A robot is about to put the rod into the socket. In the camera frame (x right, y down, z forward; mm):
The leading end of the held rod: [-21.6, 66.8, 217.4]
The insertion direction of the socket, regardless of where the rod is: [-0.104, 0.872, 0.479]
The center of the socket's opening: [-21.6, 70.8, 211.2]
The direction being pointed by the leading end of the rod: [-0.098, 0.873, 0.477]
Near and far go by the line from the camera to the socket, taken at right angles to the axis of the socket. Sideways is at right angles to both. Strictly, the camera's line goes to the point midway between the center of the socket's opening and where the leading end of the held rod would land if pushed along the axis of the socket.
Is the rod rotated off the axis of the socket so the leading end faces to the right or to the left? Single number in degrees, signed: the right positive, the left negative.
0
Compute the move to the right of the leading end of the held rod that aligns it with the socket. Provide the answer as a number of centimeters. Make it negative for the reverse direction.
-0.02
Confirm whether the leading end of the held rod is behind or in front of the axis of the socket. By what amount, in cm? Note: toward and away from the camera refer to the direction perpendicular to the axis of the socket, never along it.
Behind, 0.73 cm
